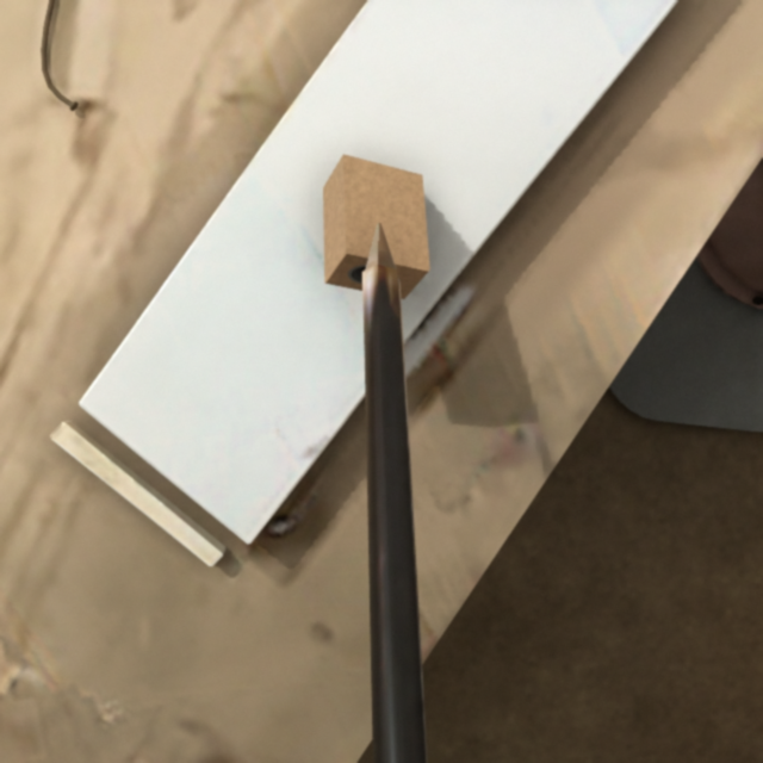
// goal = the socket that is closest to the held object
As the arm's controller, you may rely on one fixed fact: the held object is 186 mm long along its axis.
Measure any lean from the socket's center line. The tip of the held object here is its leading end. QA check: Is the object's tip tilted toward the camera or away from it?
The tip is tilted 10° away from the camera.
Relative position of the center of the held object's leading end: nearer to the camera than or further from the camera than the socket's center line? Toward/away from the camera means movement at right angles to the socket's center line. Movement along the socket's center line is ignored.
Nearer
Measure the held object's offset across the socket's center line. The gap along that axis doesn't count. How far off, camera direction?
20 mm too close to the camera.
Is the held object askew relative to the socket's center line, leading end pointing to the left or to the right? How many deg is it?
Right, 1°
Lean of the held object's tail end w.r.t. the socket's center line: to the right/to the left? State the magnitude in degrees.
Left, 1°
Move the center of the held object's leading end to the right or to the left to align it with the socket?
Left
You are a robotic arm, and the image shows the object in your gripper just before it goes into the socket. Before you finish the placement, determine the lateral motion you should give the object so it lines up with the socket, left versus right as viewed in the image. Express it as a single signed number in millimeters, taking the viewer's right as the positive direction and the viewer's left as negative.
-3 mm
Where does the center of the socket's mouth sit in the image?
(366, 274)
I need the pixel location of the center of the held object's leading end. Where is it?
(379, 223)
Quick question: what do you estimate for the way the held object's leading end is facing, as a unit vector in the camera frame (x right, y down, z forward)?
[-0.03, -0.81, 0.59]
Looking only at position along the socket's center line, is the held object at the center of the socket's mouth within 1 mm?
Yes
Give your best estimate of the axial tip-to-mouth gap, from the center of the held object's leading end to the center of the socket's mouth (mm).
0 mm
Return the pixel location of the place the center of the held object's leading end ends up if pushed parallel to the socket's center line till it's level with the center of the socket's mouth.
(379, 222)
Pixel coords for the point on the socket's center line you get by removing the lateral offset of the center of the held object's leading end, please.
(366, 275)
